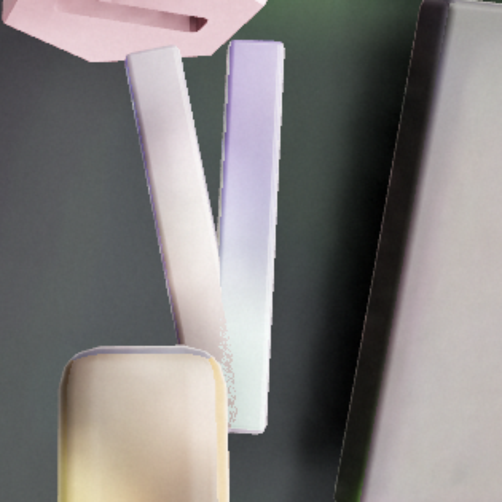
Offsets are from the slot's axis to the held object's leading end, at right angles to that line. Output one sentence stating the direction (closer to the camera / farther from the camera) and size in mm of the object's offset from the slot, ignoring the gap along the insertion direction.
The object is 10.9 mm closer to the camera.
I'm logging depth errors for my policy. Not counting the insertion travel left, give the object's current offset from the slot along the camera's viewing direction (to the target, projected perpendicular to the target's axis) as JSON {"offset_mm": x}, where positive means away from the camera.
{"offset_mm": -10.9}
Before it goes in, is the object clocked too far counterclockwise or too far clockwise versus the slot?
counterclockwise
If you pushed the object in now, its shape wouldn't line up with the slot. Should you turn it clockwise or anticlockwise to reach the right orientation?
Turn it clockwise.
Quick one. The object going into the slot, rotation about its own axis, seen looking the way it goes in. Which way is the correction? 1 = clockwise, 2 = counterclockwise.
1
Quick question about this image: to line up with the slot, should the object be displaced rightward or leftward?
It should be displaced leftward.
